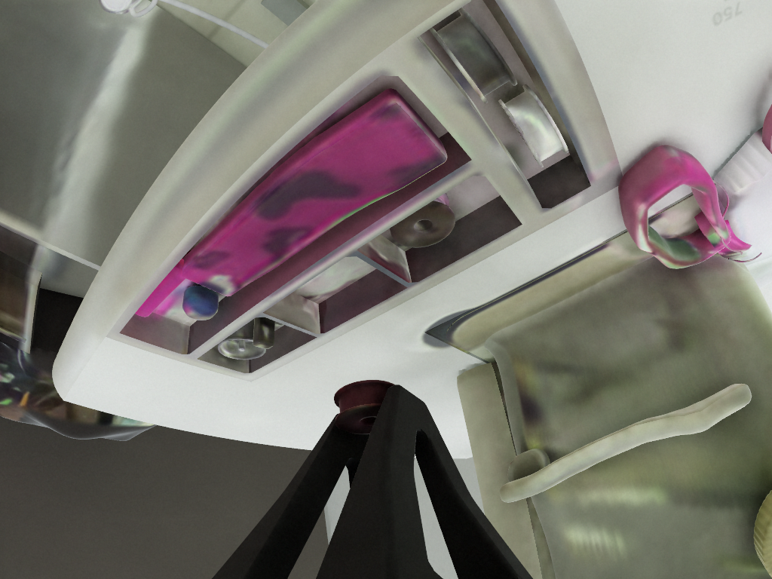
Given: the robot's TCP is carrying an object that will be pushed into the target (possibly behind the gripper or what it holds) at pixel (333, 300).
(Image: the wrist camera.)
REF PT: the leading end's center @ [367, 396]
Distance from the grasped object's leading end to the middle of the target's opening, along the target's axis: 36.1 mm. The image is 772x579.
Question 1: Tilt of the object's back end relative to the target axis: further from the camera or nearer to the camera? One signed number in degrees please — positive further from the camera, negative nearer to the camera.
-9
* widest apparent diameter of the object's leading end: 67 px
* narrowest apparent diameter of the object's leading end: 30 px
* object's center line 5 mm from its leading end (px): [368, 410]
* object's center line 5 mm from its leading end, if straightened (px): [369, 411]
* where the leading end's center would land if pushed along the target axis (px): [354, 297]
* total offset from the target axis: 8 mm
